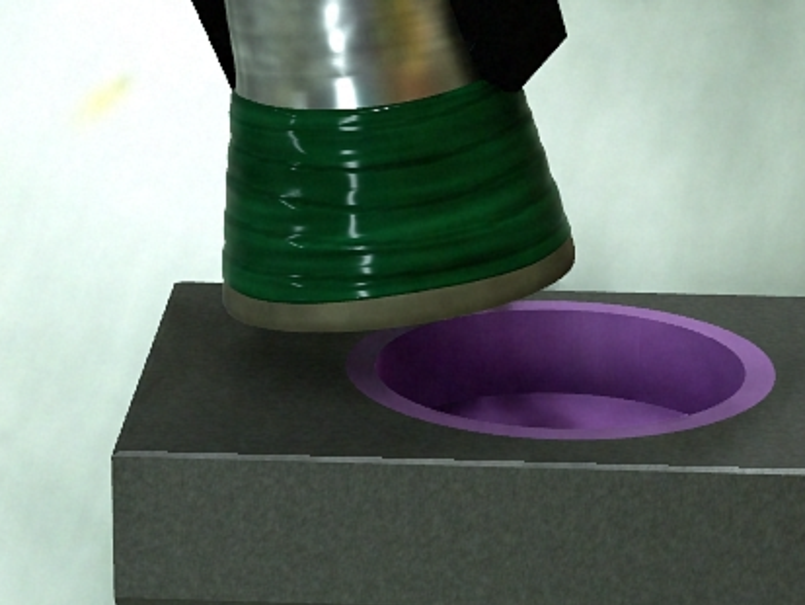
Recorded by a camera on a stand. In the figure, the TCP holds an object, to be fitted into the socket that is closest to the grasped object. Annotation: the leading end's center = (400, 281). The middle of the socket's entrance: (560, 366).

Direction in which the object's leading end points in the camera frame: [0.14, 0.94, 0.30]
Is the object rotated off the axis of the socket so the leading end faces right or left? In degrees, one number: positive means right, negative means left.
8.2
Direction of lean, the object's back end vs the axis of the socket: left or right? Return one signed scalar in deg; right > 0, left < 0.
-8.2
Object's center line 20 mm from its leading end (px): (383, 161)
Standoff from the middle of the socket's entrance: 12 mm
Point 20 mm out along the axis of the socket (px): (563, 247)
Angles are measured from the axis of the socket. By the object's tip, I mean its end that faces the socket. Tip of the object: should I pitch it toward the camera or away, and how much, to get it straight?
Away, 2.2°
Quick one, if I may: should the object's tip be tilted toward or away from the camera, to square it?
Away
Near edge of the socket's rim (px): (563, 428)
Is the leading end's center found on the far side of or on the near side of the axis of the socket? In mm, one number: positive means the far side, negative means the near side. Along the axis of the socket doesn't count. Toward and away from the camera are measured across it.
4
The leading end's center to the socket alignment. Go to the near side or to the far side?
Near side
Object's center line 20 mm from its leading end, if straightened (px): (401, 162)
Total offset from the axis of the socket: 27 mm
